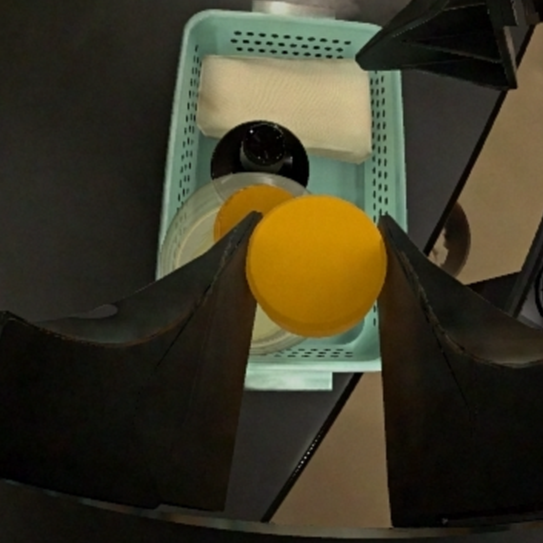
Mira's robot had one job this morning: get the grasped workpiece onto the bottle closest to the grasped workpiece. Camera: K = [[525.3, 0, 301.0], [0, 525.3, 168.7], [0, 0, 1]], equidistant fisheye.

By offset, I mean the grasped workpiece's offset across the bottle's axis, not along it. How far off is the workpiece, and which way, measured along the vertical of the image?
16.4 mm toward the bottom
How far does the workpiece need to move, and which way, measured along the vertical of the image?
16.4 mm toward the top
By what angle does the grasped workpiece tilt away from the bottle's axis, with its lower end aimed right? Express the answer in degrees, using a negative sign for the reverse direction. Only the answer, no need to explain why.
9.9
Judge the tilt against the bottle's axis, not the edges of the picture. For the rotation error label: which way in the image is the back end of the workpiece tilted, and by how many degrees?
Left, 9.9°
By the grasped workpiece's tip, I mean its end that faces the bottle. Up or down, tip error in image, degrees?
Down 7.9°
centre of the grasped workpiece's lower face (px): (316, 274)
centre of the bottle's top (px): (264, 227)
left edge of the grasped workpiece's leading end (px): (252, 276)
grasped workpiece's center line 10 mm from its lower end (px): (316, 264)
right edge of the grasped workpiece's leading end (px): (380, 272)
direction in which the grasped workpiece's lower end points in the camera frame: [0.04, 0.43, 0.90]
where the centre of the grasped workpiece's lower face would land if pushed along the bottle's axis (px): (304, 282)
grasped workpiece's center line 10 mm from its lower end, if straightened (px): (323, 270)
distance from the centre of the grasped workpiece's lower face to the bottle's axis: 20.4 mm
